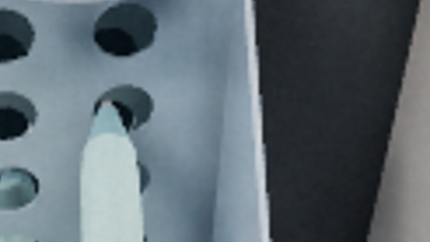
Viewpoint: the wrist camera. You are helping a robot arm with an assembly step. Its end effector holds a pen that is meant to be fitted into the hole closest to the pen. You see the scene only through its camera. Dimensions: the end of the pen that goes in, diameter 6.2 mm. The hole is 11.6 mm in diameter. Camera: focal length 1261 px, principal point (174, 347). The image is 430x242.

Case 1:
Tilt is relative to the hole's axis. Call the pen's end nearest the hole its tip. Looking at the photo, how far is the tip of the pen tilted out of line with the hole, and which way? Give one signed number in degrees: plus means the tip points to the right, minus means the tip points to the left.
7.5°

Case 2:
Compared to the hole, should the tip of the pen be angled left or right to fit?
Left.

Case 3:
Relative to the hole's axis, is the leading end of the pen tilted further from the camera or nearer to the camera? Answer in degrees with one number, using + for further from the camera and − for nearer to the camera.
-2.0

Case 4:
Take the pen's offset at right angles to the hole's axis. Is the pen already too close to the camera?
Yes
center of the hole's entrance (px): (123, 110)
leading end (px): (106, 105)
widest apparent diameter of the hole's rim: 62 px
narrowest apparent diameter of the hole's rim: 50 px
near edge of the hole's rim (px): (117, 85)
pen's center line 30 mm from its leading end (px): (112, 217)
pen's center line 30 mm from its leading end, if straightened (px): (133, 208)
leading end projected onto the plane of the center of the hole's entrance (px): (104, 96)
